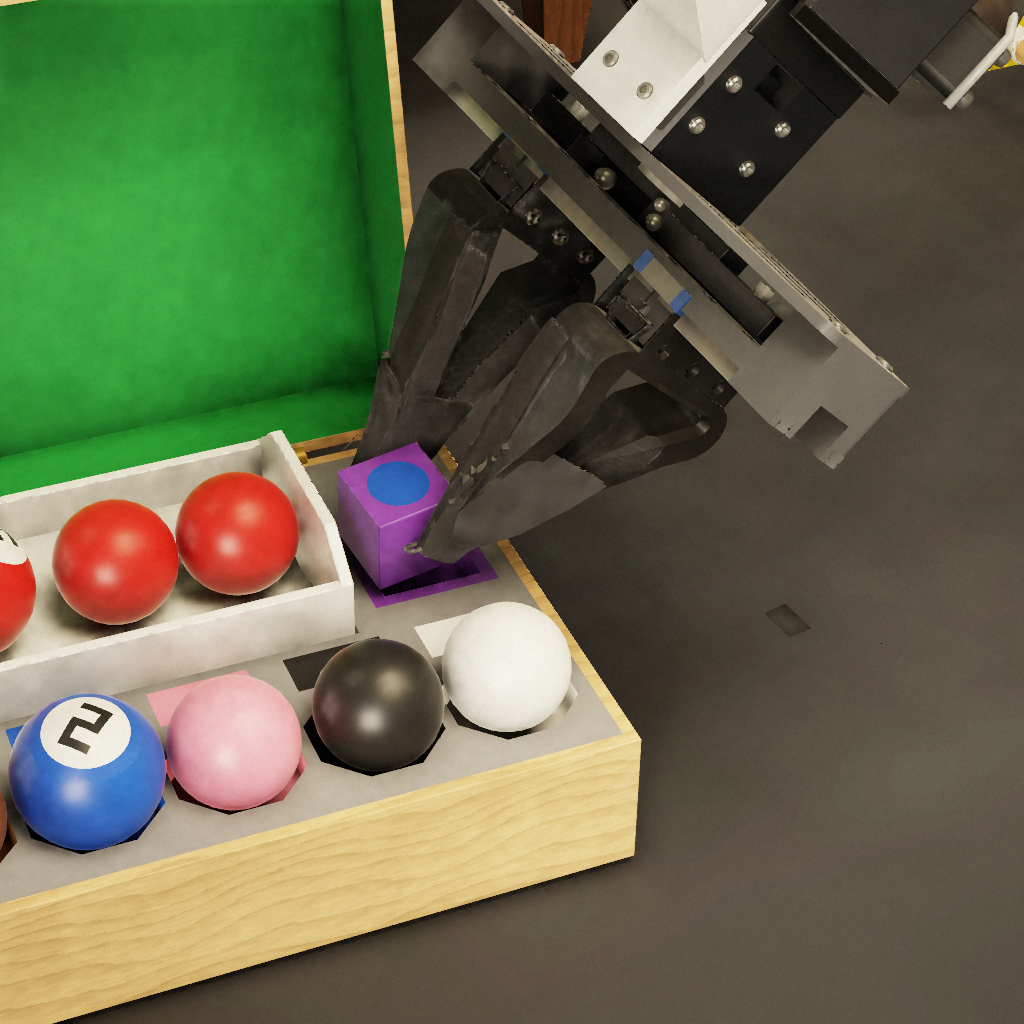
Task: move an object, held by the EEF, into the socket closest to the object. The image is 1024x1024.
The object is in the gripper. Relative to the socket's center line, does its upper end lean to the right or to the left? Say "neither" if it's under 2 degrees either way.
neither
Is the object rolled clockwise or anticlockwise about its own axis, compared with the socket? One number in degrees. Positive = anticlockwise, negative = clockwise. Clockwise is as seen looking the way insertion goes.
9
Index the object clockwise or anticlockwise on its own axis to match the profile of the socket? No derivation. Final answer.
clockwise
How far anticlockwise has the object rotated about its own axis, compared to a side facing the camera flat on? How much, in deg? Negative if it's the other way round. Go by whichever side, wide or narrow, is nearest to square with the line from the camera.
29
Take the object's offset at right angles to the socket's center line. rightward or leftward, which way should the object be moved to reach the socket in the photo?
rightward
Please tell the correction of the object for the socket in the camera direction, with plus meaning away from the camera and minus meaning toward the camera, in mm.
+2.7 mm
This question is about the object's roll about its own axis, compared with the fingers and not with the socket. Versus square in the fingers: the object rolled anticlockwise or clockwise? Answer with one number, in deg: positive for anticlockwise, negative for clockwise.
-2
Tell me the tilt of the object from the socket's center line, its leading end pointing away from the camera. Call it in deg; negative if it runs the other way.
8
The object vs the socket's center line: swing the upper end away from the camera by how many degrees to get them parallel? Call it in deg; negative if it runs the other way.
8
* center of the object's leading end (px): (398,546)
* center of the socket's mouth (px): (414,555)
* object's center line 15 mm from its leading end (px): (398,503)
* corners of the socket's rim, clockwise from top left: (350,536), (444,515), (480,574), (384,596)
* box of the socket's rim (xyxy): [350, 515, 480, 596]
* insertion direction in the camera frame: [-0.01, 0.80, 0.61]
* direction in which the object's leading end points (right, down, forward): [-0.03, 0.70, 0.71]
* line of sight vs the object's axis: 44 degrees
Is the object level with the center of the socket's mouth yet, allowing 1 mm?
no
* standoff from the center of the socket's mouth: 4.8 mm
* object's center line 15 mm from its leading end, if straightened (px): (397,497)
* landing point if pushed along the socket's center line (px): (398,562)
